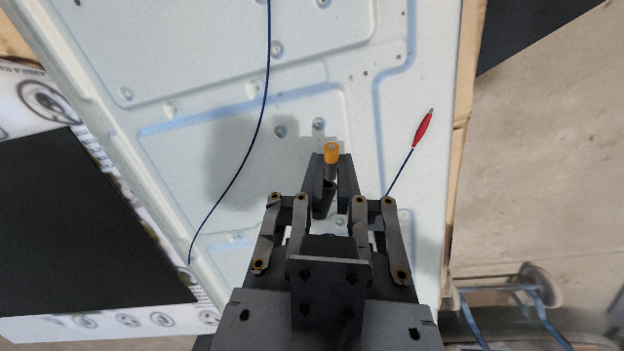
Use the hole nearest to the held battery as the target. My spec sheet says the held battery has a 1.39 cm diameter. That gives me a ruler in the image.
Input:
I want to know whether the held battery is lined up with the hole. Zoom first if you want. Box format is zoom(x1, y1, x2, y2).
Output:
zoom(300, 120, 400, 220)
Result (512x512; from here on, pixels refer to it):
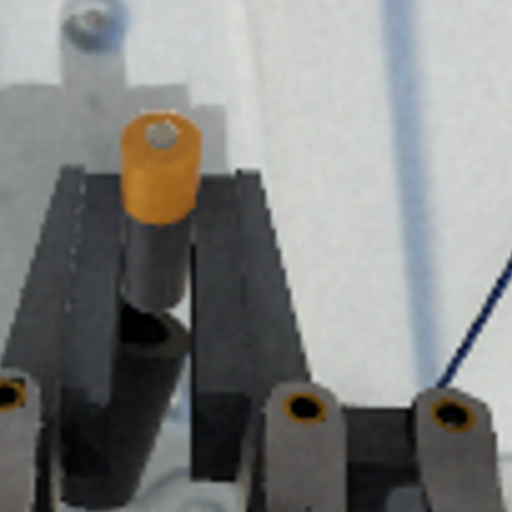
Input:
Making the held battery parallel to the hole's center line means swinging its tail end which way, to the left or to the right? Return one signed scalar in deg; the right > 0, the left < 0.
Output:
9
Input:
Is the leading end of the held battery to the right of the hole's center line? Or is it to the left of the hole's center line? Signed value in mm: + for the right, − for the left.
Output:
2.4
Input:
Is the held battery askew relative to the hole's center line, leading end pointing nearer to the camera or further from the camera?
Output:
further
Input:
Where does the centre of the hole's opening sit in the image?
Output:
(130, 323)
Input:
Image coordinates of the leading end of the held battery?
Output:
(155, 288)
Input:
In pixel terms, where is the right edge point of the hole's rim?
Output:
(169, 337)
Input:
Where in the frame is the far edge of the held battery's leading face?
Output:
(160, 261)
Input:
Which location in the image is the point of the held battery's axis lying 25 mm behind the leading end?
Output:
(157, 220)
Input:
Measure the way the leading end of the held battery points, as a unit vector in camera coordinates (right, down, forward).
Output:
[0.06, 0.54, 0.84]
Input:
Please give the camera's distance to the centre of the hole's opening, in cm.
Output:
20.7 cm
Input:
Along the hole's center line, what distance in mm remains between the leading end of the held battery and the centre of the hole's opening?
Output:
4.6 mm
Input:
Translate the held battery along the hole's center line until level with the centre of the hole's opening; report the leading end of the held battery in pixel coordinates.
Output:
(148, 306)
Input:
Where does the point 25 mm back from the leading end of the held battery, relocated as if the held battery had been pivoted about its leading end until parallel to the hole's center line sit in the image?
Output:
(191, 183)
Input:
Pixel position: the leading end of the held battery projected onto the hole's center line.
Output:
(136, 305)
